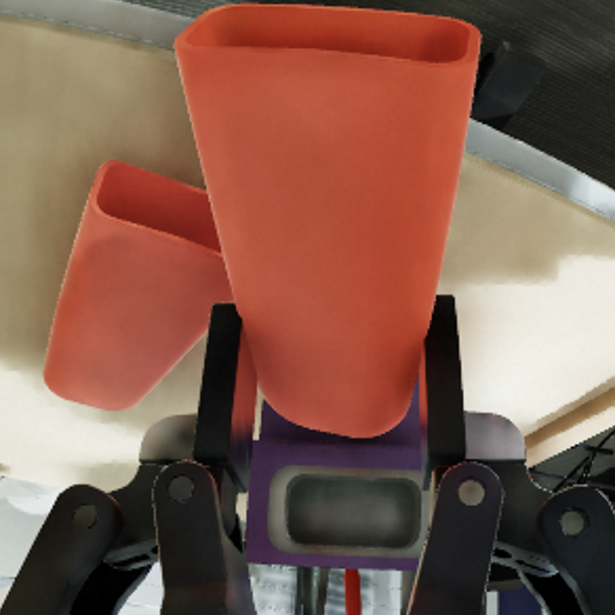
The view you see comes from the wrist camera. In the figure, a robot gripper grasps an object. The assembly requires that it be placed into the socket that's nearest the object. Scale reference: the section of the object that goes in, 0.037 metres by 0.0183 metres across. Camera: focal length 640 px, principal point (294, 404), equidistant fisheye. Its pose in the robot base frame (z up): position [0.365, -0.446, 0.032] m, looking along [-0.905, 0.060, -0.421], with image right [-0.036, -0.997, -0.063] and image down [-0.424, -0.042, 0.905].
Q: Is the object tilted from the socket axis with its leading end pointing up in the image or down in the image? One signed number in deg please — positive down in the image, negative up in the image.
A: 22

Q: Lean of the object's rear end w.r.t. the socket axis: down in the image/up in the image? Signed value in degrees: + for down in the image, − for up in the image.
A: -22

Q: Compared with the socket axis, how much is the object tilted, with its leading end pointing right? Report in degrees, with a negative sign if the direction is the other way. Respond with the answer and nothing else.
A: 1

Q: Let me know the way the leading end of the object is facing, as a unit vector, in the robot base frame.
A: [-0.99, -0.04, 0.16]

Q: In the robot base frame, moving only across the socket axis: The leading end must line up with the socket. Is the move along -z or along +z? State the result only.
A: +z

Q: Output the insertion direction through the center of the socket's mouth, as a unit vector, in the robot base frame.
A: [-0.97, 0.00, -0.23]

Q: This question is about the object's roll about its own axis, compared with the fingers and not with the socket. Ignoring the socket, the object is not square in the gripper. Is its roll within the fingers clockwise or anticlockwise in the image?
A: Clockwise

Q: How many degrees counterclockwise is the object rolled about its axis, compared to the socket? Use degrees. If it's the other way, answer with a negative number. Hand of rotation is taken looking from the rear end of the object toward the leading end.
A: -12

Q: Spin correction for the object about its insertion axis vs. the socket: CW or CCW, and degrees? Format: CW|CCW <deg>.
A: CCW 12

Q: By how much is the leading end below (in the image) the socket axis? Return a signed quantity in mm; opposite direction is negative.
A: -25.7

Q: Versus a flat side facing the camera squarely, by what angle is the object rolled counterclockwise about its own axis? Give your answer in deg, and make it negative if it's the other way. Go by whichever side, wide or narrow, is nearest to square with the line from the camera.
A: -14

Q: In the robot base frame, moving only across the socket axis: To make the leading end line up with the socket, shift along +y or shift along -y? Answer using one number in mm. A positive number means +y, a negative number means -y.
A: -6.0

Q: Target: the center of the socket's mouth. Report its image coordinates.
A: (353, 511)

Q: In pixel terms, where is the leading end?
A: (337, 411)

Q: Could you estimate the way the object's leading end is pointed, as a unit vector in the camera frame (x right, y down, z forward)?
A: [0.06, 0.56, 0.82]

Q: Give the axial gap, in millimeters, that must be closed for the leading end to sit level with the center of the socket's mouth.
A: Unclear when looking along the axis: roughly 7 to 26 mm. A side view would settle it.

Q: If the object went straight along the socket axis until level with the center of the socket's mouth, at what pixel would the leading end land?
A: (336, 423)
